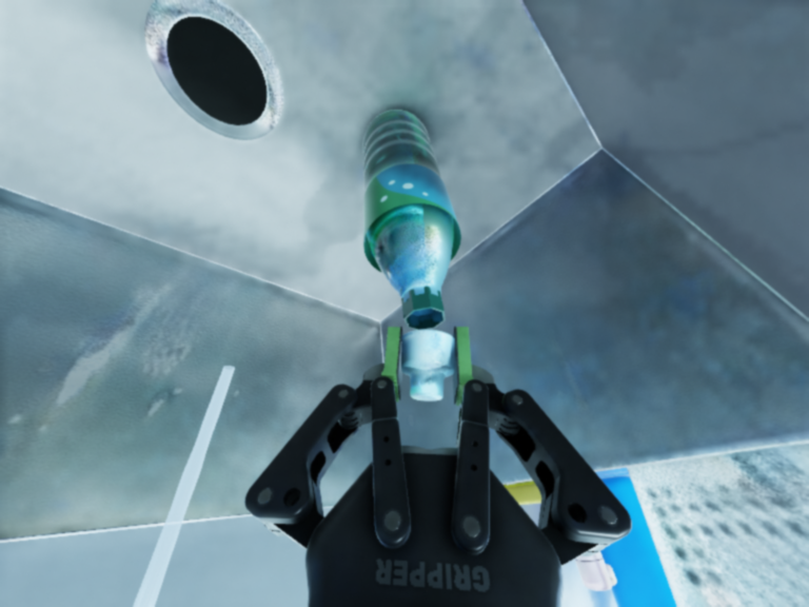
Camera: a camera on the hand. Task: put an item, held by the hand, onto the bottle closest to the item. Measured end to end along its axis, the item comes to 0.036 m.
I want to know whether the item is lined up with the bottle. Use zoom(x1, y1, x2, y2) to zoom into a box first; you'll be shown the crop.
zoom(330, 270, 500, 440)
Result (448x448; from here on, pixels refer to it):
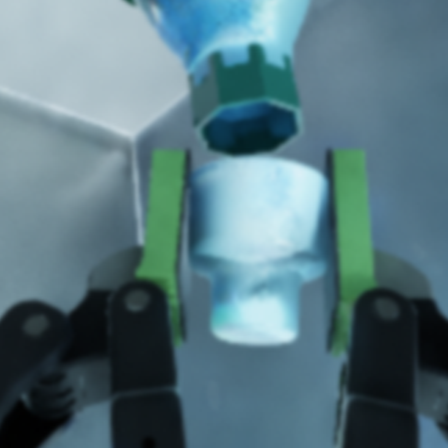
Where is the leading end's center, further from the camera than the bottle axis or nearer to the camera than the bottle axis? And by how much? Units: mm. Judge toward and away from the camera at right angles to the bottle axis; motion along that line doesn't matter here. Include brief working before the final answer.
Leading end at (257, 183), bottle at (249, 130)
Gap along the axis ≈ 16.3 mm
Pushed straight on, it lands at (248, 127)
Its miss has a component of 3.4 px nearer to the camera
Scale that way ≈ 2.08 px/mm
Offset = 3.4 / 2.08 = 1.6 mm
Final answer: 1.6 mm nearer
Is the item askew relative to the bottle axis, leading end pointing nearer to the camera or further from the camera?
nearer
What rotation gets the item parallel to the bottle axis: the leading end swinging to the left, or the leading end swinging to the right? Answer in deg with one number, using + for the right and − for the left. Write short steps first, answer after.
Leading end at (257, 183)
30 mm back along its center line: (254, 309)
If it were straight, that would be at (277, 305)
The difference has a component of 23.8 px to the left
At about 4.56 px/mm, that's 23.8 / 4.56 = 5.2 mm
Its tail end leans asin(5.2 / 30) = 10° that way, so its leading end points to the right
Final answer: -10
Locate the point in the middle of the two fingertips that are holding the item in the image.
(255, 185)
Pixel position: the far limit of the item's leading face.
(262, 209)
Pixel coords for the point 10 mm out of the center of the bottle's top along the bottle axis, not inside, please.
(255, 164)
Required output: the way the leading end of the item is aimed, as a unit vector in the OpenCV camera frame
[0.06, -0.87, 0.50]
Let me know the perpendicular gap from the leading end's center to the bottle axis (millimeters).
1.7
